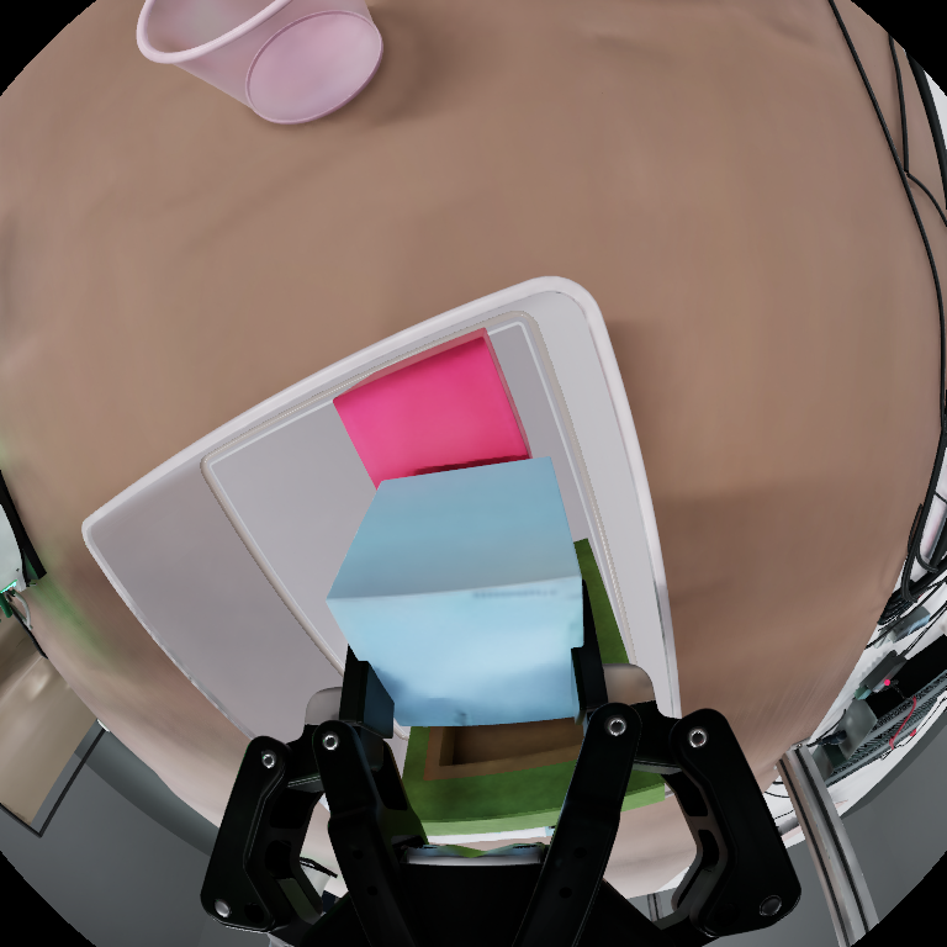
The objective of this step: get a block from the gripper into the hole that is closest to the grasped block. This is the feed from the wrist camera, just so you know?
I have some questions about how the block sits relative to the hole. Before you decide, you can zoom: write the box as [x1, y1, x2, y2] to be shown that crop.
[330, 480, 730, 880]
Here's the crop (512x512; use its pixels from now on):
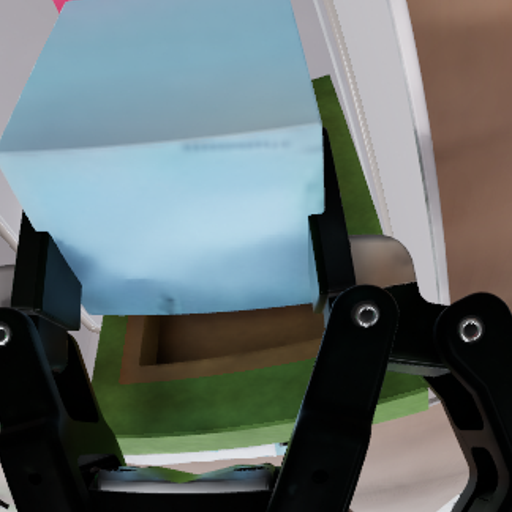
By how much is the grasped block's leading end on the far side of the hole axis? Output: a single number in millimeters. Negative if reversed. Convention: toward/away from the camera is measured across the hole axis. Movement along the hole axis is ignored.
-4.2
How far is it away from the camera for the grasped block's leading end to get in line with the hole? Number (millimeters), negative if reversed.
4.2
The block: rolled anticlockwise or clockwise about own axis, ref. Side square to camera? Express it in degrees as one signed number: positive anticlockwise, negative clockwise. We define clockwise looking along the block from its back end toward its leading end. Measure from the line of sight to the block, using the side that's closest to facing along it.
-12.3
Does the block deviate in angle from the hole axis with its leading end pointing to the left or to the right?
Left
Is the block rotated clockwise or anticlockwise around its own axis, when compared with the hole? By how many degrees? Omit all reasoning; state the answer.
Clockwise, 1.3 degrees
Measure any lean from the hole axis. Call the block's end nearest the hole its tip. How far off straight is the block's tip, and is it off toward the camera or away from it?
7.1°, away from the camera
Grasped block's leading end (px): (205, 222)
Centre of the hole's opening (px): (233, 274)
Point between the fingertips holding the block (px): (182, 150)
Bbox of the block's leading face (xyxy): [87, 138, 325, 316]
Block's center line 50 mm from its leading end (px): (170, 86)
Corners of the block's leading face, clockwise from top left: (118, 158), (298, 138), (325, 302), (87, 316)
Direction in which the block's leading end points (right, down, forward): [0.18, 0.88, 0.44]
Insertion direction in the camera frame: [0.35, 0.87, 0.36]
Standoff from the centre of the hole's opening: 32.5 mm
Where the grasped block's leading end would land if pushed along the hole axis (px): (238, 283)
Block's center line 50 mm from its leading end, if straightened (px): (136, 85)
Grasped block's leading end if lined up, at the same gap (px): (201, 213)
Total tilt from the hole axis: 10.6 degrees
